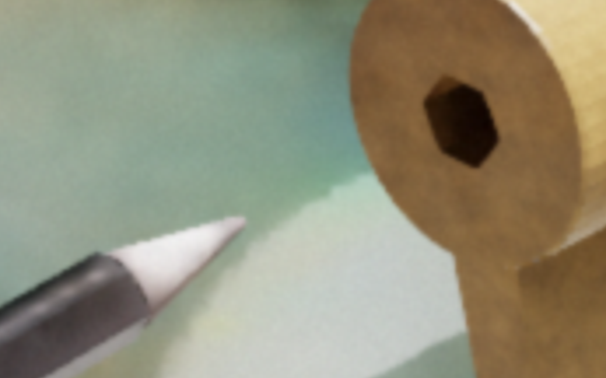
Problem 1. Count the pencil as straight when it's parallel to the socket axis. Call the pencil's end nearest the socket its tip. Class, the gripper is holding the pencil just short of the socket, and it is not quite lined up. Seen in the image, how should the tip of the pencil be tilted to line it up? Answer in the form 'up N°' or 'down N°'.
down 4°
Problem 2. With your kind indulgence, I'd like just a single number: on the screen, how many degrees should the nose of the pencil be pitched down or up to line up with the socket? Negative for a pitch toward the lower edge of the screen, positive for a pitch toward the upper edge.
-4°
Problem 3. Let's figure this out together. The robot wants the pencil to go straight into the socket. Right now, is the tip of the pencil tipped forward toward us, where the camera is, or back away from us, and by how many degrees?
Forward toward us, 6 degrees.
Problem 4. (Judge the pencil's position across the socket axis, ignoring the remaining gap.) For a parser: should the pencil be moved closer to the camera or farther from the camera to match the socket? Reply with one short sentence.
It should be moved farther from the camera.
